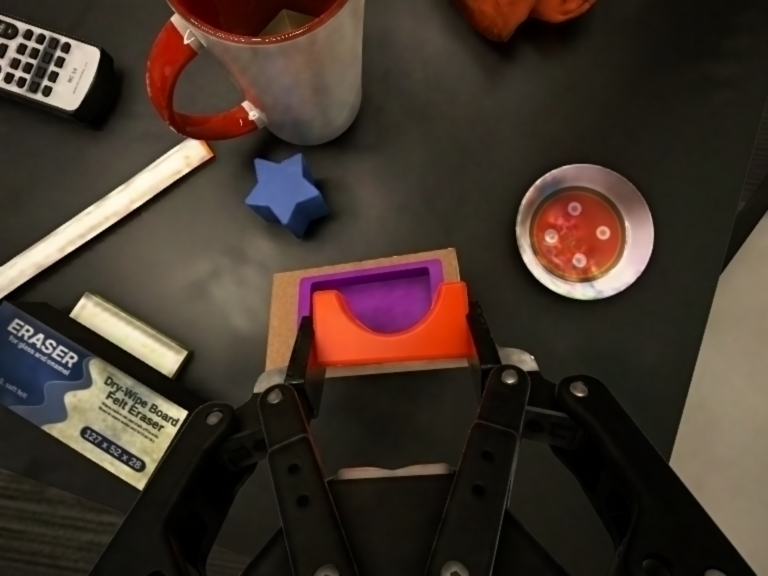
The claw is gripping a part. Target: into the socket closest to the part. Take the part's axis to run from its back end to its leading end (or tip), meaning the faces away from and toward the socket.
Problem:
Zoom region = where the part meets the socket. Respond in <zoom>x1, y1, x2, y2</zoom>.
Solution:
<zoom>250, 130, 600, 480</zoom>
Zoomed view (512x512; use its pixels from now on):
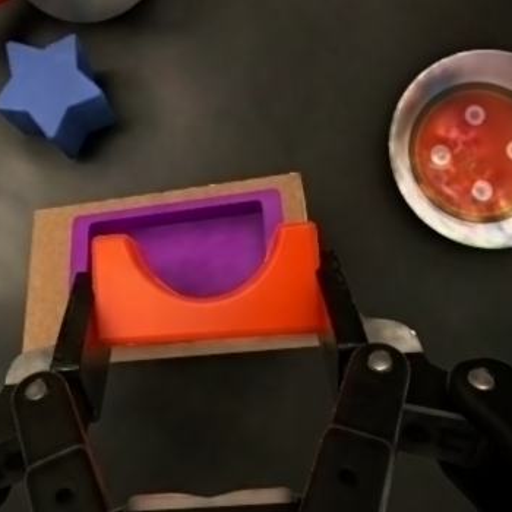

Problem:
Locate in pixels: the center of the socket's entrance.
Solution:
[173, 256]

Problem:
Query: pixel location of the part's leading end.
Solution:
[209, 288]

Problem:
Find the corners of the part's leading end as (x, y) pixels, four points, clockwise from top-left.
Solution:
[112, 248], [302, 235], [311, 330], [116, 342]

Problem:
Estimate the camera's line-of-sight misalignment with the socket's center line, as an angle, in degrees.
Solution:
26°

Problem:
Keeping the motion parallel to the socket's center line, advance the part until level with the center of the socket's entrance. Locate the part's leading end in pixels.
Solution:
[219, 300]

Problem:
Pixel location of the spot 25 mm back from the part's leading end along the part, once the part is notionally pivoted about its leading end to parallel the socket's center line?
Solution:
[189, 263]

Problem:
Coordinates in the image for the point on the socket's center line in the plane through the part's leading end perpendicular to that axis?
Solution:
[160, 241]

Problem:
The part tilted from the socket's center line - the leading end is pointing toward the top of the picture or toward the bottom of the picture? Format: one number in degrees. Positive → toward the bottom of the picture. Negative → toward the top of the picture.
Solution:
-13

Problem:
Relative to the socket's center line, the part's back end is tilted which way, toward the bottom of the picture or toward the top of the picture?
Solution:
Down

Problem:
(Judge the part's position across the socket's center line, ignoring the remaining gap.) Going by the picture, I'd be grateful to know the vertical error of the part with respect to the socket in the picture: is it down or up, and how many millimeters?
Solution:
Down, 17.4 mm

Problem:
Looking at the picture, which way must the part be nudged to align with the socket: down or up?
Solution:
Up

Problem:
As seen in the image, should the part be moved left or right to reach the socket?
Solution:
Left

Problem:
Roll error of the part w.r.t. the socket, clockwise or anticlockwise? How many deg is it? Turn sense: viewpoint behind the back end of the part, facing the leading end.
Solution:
Clockwise, 1°

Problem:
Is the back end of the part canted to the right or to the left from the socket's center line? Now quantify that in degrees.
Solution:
Right, 10°

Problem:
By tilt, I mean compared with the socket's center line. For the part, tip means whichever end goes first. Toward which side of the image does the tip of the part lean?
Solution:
Left
